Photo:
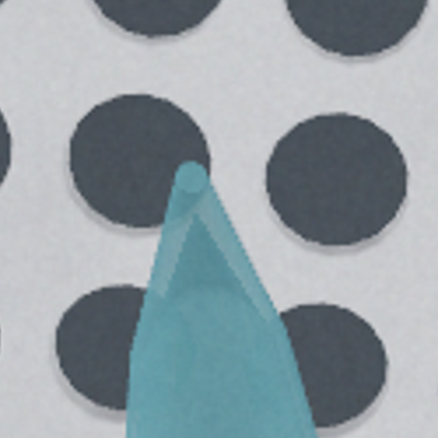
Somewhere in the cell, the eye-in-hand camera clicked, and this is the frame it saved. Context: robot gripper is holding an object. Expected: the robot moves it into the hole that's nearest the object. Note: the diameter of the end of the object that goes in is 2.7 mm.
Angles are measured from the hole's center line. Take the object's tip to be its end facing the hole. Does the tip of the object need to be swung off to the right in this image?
Yes.
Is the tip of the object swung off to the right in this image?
No.
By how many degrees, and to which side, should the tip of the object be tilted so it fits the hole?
5° to the right
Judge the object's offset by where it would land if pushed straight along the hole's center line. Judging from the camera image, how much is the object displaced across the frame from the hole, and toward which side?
3.2 mm toward the right
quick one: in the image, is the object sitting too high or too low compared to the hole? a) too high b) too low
a
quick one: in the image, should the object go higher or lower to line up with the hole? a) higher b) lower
b
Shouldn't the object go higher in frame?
No
